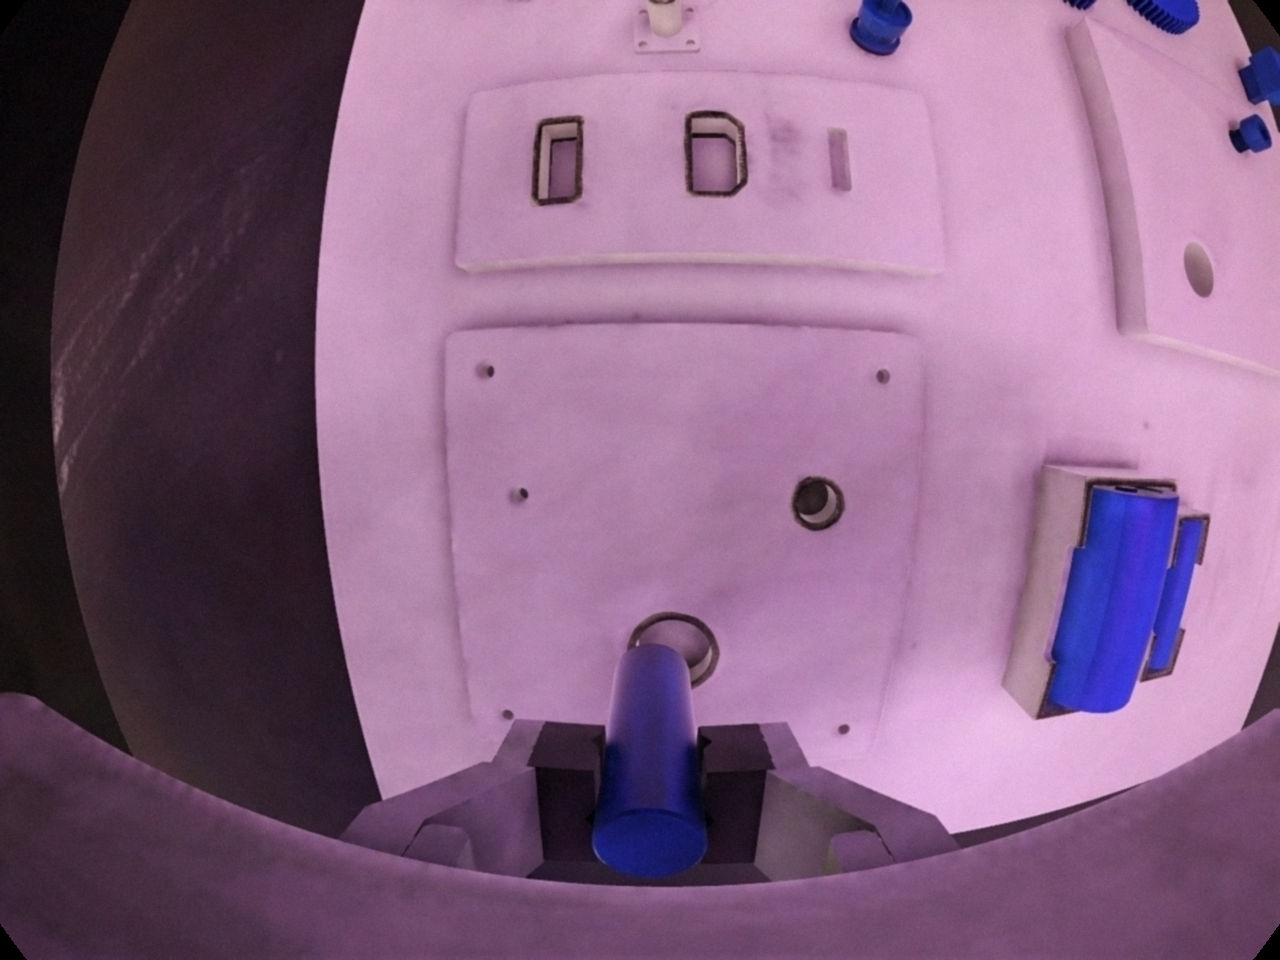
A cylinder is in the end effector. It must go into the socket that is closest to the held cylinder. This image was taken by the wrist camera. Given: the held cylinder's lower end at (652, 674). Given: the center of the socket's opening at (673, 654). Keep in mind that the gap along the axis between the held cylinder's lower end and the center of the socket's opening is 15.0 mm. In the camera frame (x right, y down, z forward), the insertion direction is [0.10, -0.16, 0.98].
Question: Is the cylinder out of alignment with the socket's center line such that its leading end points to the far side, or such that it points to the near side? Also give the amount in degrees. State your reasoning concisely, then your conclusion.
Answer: Leading end at (652, 674)
30 mm back along its center line: (650, 763)
If it were straight, that would be at (636, 760)
The difference has a component of 1.8 px to the far side
At about 4.45 px/mm, that's 1.8 / 4.45 = 0.4 mm
Its back end leans asin(0.4 / 30) = 1° that way, so its leading end points to the near side
=> near side, 1°
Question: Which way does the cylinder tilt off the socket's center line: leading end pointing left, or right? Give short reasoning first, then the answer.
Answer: Leading end at (652, 674)
30 mm back along its center line: (650, 763)
If it were straight, that would be at (636, 760)
The difference has a component of 14.1 px right
At about 6.02 px/mm, that's 14.1 / 6.02 = 2.3 mm
Its back end leans asin(2.3 / 30) = 4° that way, so its leading end points left
=> left
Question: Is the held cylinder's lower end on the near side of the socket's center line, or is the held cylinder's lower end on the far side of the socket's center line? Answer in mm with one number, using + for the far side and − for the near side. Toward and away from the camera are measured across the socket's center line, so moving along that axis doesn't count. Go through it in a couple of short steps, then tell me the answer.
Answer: Leading end at (652, 674), socket at (673, 654)
Gap along the axis ≈ 15.0 mm
Pushed straight in, it lands at (657, 644)
Its miss has a component of 8.3 px to the near side
Scale that way ≈ 3.63 px/mm
Offset = 8.3 / 3.63 = 2.3 mm
=> -2.3
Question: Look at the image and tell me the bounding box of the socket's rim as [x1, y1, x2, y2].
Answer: [634, 619, 711, 686]
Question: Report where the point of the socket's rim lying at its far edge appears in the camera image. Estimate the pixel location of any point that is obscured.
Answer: (668, 686)
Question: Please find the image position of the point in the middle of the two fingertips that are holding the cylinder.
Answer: (651, 756)
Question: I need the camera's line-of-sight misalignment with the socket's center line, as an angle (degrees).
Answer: 28°
